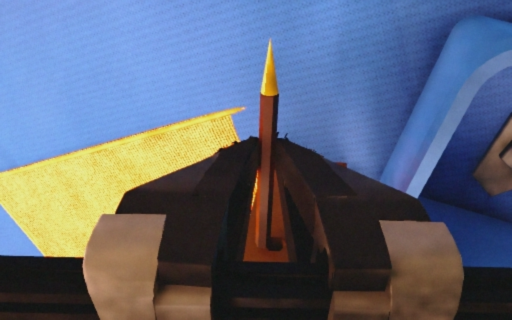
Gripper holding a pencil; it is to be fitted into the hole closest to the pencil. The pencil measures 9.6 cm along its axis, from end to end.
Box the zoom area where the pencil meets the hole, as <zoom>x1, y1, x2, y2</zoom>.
<zoom>210, 180, 310, 280</zoom>
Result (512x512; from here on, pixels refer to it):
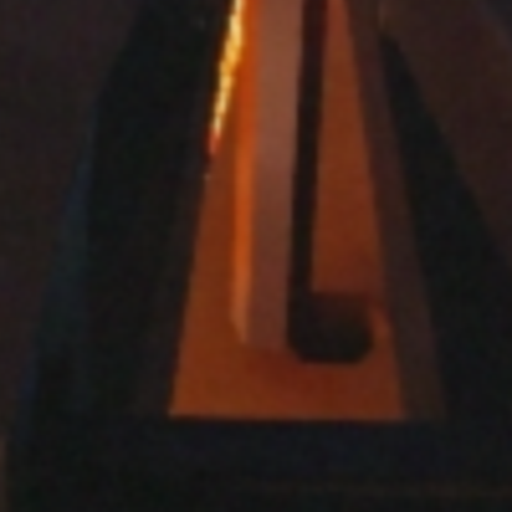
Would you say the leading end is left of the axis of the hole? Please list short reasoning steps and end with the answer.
Leading end at (269, 328), hole at (334, 327)
Gap along the axis ≈ 2.1 mm
Pushed straight in, it lands at (272, 345)
Its miss has a component of 64.0 px left
Scale that way ≈ 10.86 px/mm
Offset = 64.0 / 10.86 = 5.9 mm
So: yes
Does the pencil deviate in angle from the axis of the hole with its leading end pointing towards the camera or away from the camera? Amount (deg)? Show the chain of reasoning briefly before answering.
If it were straight, the pencil would be seen about 46° from end-on
It's seen about 46° from end-on
Its rear end leans 46 - 46 = 0°
So: 0 degrees
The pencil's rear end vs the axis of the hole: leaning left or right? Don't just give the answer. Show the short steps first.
Leading end at (269, 328)
30 mm back along its center line: (284, 67)
If it were straight, that would be at (229, 68)
The difference has a component of 54.0 px right
At about 11.97 px/mm, that's 54.0 / 11.97 = 4.5 mm
Its rear end leans asin(4.5 / 30) = 9° that way, so its leading end points left
So: right
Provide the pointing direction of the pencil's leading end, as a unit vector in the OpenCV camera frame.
[-0.03, 0.84, 0.54]
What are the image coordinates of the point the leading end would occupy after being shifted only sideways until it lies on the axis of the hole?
(332, 311)
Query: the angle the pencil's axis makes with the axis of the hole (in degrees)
9 degrees
